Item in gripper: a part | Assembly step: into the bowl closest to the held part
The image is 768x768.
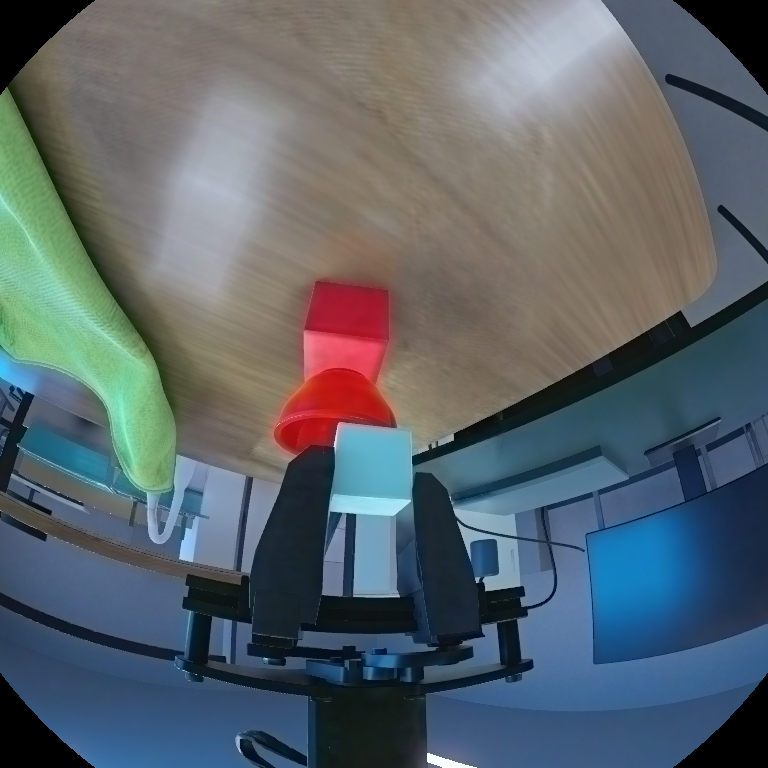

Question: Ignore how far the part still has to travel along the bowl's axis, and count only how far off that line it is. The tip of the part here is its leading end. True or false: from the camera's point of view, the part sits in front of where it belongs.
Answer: True
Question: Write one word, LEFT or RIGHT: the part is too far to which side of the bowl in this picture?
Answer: RIGHT
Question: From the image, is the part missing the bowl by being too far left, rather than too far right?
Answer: No
